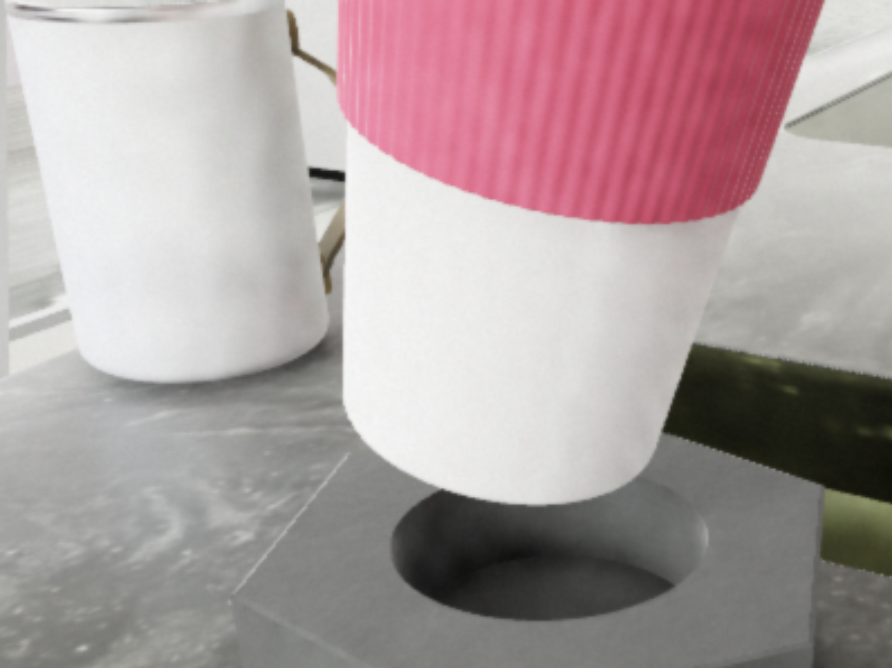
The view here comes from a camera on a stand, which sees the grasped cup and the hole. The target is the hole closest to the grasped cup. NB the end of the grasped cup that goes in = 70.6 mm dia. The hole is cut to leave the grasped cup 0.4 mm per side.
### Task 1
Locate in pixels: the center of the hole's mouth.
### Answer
(549, 534)
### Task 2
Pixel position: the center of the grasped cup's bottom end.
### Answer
(501, 415)
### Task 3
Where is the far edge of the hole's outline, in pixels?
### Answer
(544, 465)
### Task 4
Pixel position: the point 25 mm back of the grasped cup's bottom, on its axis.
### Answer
(520, 313)
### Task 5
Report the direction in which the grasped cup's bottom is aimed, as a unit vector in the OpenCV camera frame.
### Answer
[-0.22, 0.78, 0.58]
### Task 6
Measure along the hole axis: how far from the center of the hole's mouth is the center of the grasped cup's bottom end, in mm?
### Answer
29.1 mm
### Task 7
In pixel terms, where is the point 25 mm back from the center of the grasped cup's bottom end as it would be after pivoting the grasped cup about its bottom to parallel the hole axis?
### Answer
(495, 304)
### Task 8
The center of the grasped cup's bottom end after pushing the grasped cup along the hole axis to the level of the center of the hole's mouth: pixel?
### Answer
(508, 533)
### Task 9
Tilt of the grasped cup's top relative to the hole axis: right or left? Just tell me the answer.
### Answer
Right
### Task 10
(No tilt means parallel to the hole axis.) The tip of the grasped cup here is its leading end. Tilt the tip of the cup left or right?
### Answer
Right
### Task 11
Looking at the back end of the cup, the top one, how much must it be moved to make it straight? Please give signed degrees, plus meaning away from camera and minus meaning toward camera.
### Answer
+9°
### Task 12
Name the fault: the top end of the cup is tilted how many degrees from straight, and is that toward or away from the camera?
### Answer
9 degrees toward the camera
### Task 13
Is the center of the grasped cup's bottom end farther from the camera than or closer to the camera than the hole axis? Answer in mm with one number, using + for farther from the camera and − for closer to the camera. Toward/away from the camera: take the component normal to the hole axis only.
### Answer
1.5
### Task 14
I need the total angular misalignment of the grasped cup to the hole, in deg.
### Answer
15
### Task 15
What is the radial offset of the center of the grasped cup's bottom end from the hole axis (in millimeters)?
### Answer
9.3
